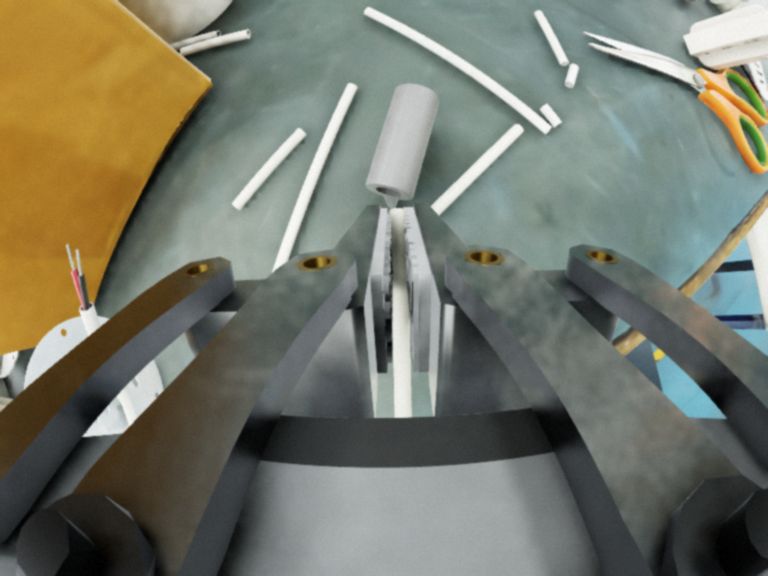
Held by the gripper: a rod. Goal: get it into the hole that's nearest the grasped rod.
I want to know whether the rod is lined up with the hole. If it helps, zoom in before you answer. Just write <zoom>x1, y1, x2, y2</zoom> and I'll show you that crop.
<zoom>320, 160, 470, 310</zoom>
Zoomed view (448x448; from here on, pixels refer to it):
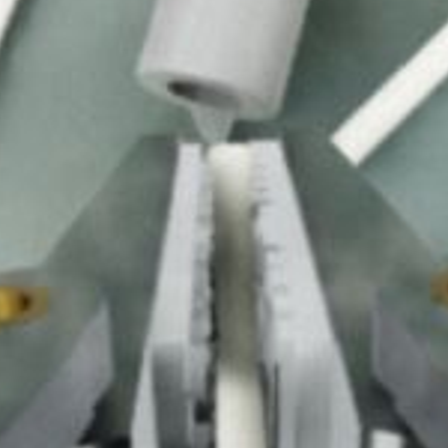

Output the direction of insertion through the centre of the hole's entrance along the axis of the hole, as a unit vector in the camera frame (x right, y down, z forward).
[0.27, -0.96, -0.05]

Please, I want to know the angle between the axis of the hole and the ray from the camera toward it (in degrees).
77°

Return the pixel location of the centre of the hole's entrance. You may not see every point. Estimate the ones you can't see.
(205, 96)

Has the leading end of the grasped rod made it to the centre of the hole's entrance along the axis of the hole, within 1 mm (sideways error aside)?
no

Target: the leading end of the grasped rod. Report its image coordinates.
(230, 151)

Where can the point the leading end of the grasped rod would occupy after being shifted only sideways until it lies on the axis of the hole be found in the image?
(190, 151)

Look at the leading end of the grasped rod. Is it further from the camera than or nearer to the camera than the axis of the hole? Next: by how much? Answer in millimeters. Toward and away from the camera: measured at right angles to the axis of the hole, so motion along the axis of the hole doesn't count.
nearer, 6.6 mm

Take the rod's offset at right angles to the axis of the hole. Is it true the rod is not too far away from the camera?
Yes

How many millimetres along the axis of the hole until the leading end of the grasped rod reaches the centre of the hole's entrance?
6.9 mm

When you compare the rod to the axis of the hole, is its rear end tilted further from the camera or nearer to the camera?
nearer

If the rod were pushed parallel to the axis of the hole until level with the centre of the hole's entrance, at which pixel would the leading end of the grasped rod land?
(246, 93)

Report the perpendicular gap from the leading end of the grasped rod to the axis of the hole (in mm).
7.9 mm
